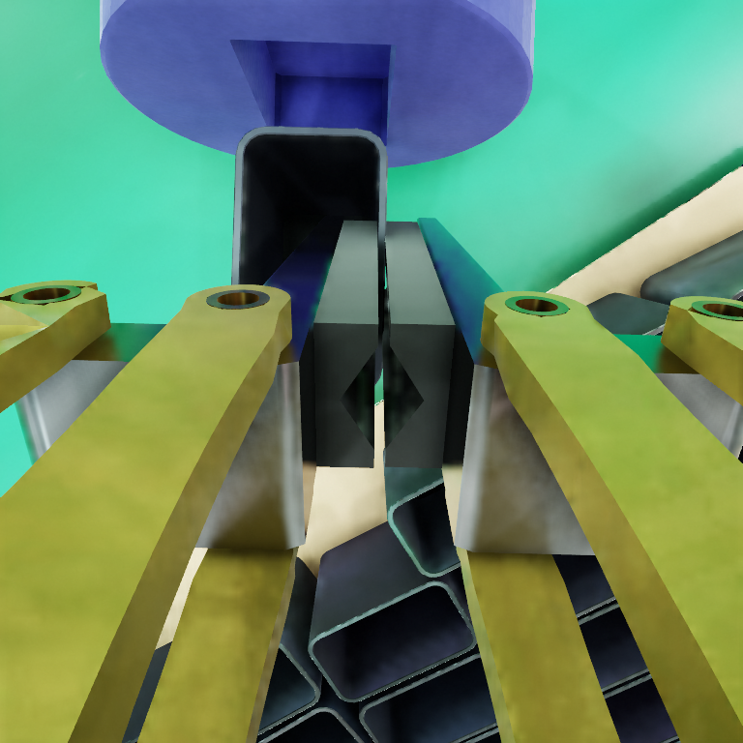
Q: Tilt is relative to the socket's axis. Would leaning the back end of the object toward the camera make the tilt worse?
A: Yes
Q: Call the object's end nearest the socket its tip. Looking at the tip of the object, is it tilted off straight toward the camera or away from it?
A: Away
